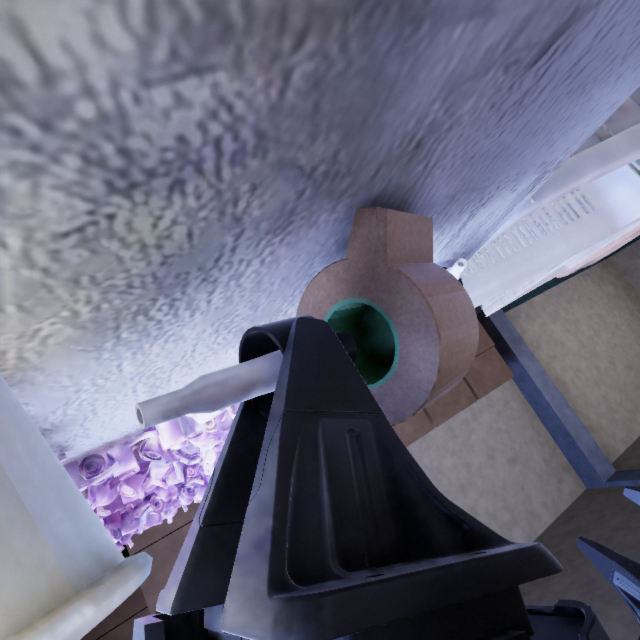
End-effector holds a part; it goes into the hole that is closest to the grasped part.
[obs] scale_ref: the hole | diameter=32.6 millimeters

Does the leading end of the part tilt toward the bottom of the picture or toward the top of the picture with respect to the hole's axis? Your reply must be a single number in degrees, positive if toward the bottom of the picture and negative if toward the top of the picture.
-1
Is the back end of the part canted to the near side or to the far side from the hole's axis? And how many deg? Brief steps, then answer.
If it were straight, the part would be seen about 37° from end-on
It's seen about 48° from end-on
Its back end leans 48 - 37 = 11° to the far side, so its leading end points to the near side
So: 11° to the far side
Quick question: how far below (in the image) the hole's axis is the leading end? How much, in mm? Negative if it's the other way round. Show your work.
Leading end at (344, 348), hole at (357, 344)
Gap along the axis ≈ 8.9 mm
Pushed straight in, it lands at (357, 344)
Its miss has a component of 0.0 px toward the top of the picture
Scale that way ≈ 2.61 px/mm
Offset = 0.0 / 2.61 = 0.0 mm
So: 0.0
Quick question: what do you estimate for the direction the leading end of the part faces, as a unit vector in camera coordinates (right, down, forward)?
[0.74, -0.19, 0.64]
